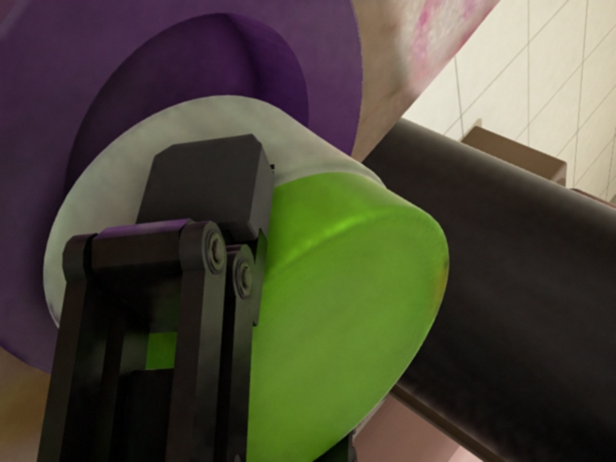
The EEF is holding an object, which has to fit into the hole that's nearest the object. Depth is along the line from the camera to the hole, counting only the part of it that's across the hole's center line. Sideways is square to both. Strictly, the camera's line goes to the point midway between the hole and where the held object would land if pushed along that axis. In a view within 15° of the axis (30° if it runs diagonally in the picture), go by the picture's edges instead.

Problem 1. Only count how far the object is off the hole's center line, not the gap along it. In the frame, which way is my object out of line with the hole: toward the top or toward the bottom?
bottom
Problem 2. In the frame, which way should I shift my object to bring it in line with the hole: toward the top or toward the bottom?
top
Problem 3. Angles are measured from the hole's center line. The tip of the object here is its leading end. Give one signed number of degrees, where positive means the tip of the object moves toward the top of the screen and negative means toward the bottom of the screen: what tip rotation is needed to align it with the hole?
-8
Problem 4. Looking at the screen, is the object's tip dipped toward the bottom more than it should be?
No
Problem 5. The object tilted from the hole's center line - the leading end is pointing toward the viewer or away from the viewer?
away
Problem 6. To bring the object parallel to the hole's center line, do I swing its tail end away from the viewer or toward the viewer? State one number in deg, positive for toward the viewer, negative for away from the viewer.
-2
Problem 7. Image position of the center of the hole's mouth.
(202, 167)
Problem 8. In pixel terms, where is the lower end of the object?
(184, 228)
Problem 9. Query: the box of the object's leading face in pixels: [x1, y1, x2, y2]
[41, 93, 298, 344]
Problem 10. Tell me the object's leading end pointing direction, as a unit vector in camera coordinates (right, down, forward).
[-0.62, -0.53, 0.58]
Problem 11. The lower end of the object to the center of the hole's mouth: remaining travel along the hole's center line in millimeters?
5 mm
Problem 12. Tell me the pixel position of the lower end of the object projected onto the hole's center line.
(217, 176)
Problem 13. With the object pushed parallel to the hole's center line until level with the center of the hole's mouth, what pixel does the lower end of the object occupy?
(170, 219)
